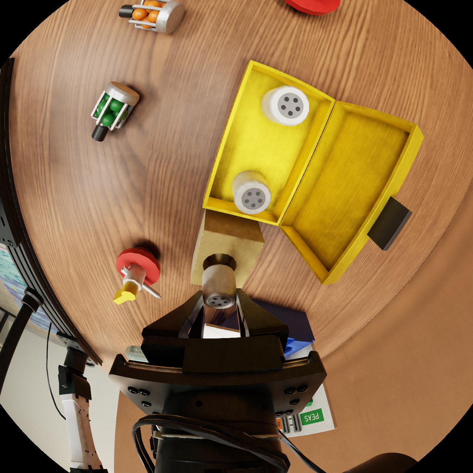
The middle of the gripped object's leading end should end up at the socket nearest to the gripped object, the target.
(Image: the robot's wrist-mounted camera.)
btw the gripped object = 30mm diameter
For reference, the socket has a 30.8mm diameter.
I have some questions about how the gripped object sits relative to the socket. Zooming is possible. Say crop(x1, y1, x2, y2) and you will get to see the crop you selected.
crop(170, 240, 270, 340)
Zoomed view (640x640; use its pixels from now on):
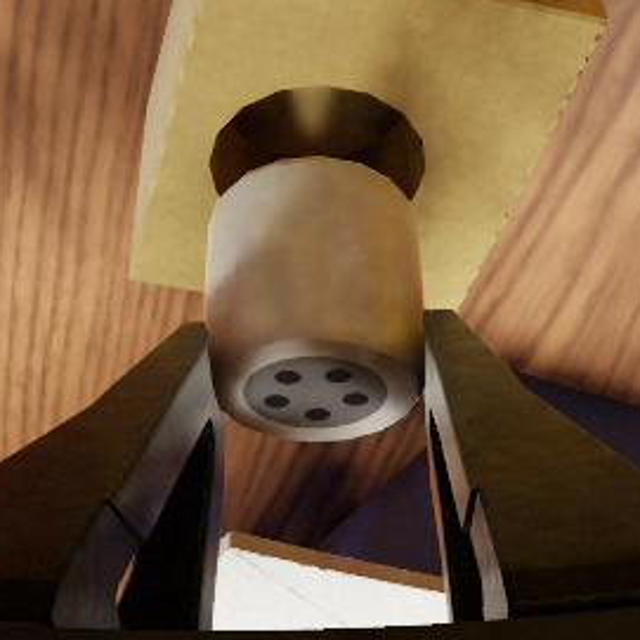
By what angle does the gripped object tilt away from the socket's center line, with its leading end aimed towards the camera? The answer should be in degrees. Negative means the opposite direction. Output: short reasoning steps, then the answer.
If it were straight, the gripped object would be seen about 47° from end-on
It's seen about 52° from end-on
Its back end leans 52 - 47 = 5° farther from the camera, so its leading end points closer to the camera
Answer: 5
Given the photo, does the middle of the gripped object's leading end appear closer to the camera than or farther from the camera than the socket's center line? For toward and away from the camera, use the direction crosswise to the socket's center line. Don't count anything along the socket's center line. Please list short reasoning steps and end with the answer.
Leading end at [314, 217], socket at [317, 167]
Gap along the axis ≈ 3.1 mm
Pushed straight in, it lands at [313, 202]
Its miss has a component of 34.6 px farther from the camera
Scale that way ≈ 4.81 px/mm
Offset = 34.6 / 4.81 = 7.2 mm
Answer: farther
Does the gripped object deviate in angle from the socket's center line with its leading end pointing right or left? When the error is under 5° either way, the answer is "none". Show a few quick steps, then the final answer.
Leading end at [314, 217]
30 mm back along its center line: [315, 394]
If it were straight, that would be at [320, 383]
The difference has a component of 6.0 px left
At about 7.67 px/mm, that's 6.0 / 7.67 = 0.8 mm
Its back end leans asin(0.8 / 30) = 2° that way, so its leading end points right
Answer: none
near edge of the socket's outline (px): [315, 85]
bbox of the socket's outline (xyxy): [208, 85, 425, 240]
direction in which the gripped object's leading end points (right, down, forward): [-0.06, -0.65, 0.75]
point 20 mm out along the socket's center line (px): [321, 272]
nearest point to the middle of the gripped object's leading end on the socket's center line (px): [318, 182]
